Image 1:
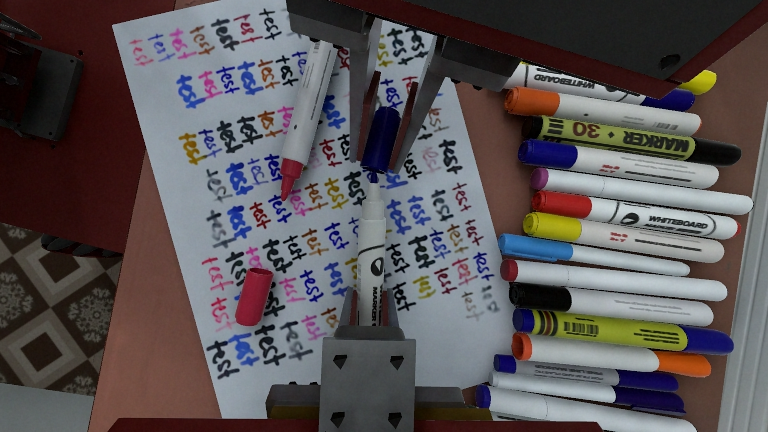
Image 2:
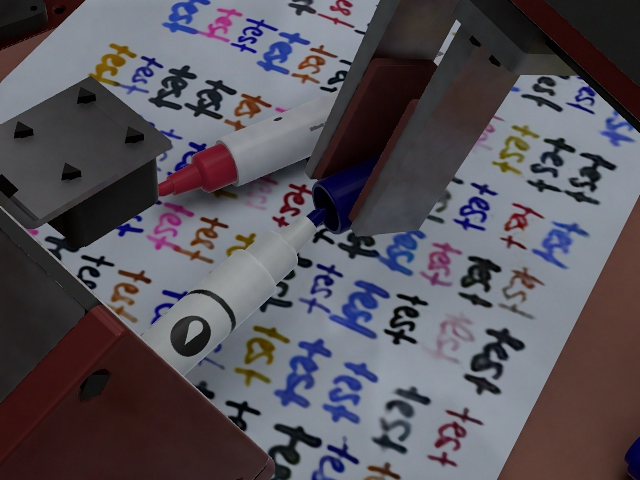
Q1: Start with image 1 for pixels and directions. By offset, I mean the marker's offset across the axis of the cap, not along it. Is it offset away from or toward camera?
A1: Toward
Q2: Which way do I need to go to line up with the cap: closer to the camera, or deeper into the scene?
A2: Deeper into the scene.
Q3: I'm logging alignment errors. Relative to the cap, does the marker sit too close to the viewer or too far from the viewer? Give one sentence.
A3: It sits too close to the viewer.
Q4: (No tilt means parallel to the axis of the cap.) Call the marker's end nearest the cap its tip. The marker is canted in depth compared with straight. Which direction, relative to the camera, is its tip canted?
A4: Toward the camera
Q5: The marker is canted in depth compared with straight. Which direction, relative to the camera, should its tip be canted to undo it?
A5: Away from the camera
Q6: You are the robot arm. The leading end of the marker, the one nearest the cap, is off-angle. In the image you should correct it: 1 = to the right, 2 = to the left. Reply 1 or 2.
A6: 1
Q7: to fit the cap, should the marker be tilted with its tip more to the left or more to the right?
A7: right
